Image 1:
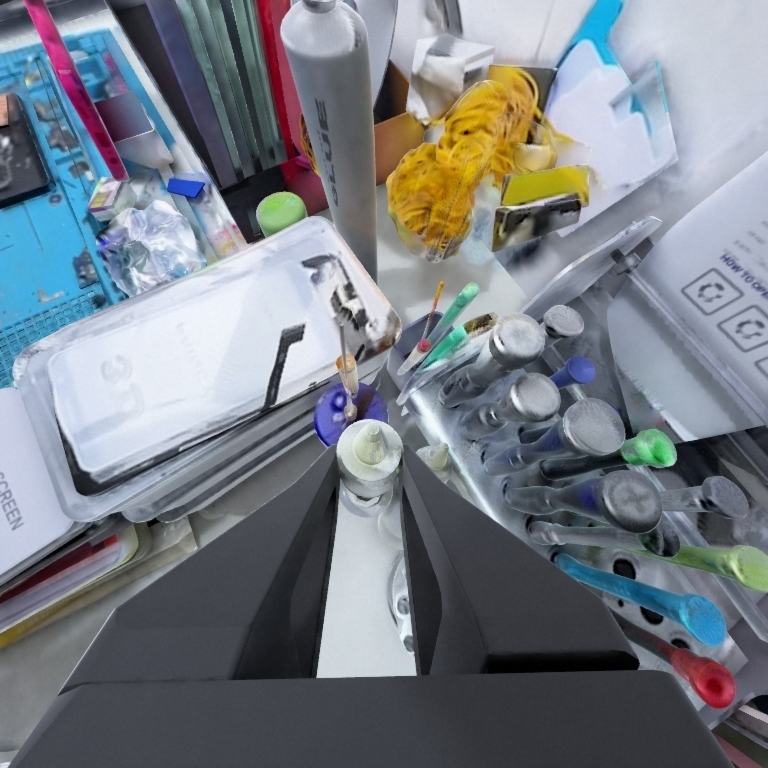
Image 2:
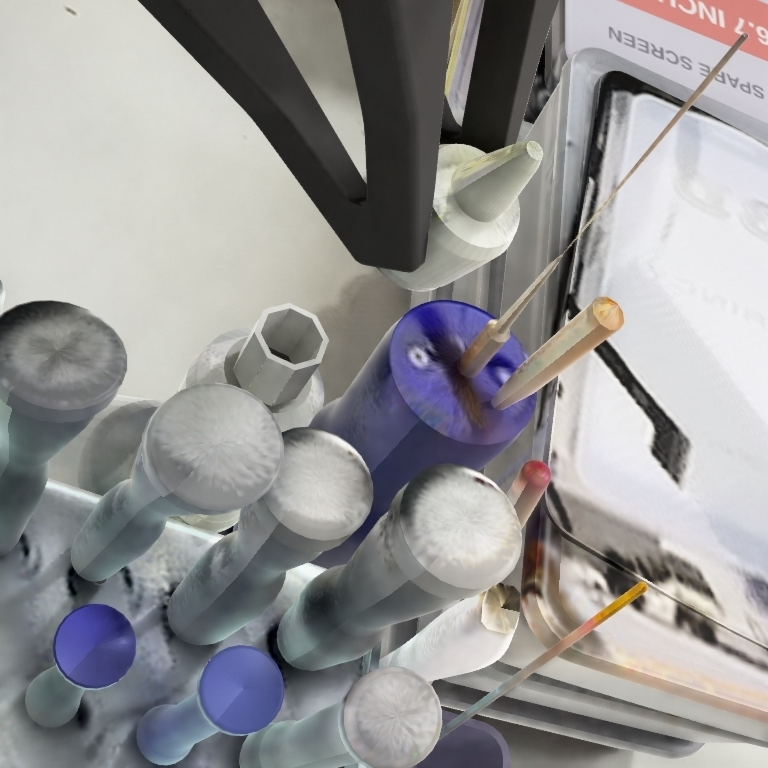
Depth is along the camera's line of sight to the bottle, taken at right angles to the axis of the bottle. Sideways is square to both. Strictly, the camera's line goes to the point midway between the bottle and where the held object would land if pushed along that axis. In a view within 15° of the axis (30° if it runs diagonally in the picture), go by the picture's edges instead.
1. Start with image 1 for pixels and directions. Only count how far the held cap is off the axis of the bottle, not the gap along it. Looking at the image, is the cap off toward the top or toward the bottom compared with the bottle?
It's off toward the top of the image.

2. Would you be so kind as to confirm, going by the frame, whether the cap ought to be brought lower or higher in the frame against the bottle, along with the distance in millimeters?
Lower, 10.3 mm

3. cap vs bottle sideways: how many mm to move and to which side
2.1 mm, left

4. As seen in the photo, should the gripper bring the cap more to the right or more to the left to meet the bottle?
It should bring it more to the left.

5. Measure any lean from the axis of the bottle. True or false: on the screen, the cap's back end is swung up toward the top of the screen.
True

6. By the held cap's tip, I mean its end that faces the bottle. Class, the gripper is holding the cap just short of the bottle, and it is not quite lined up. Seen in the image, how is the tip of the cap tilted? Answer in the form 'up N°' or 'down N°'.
down 15°
